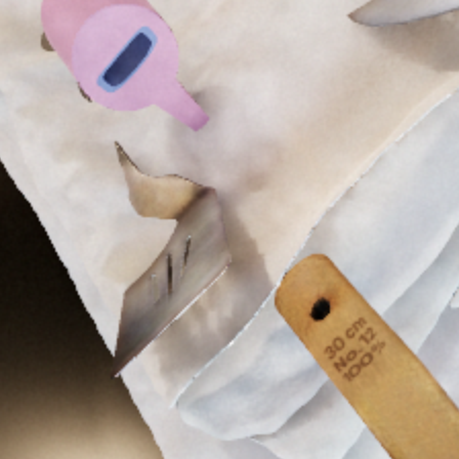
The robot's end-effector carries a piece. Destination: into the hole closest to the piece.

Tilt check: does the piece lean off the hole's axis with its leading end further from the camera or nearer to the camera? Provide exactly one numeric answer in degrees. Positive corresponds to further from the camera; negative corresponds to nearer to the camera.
8
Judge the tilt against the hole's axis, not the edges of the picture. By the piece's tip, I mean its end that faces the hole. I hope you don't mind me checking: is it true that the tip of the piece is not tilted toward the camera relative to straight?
Yes
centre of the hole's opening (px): (128, 61)
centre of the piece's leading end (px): (296, 275)
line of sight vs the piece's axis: 43°
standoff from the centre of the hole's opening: 125 mm
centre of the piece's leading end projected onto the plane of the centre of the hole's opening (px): (129, 62)
